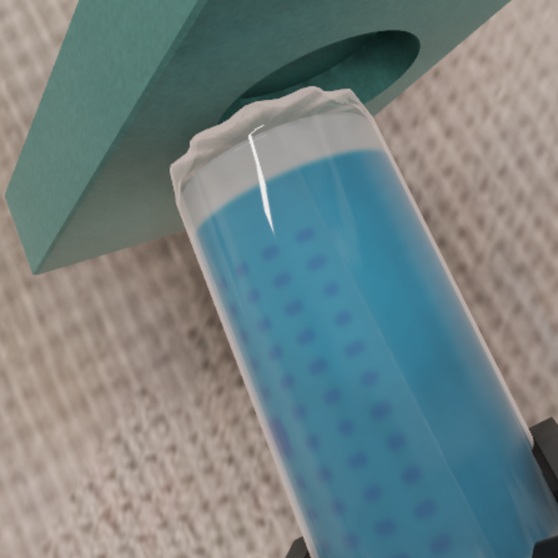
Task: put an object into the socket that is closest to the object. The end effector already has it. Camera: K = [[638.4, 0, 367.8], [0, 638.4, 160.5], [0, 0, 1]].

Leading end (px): (267, 138)
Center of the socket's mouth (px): (321, 93)
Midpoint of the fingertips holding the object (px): (447, 537)
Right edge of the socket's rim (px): (420, 48)
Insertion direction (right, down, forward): [-0.43, -0.88, 0.19]
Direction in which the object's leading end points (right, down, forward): [-0.42, -0.87, 0.27]
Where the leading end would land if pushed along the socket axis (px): (262, 128)
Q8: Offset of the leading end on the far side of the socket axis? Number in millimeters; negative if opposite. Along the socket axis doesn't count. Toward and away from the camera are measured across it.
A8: 5
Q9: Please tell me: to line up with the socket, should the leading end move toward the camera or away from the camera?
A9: Toward
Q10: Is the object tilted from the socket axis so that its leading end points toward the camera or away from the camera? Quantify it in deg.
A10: Away, 5°
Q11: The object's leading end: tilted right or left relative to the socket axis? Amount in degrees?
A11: Right, 1°
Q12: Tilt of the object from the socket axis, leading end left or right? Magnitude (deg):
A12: Right, 1°
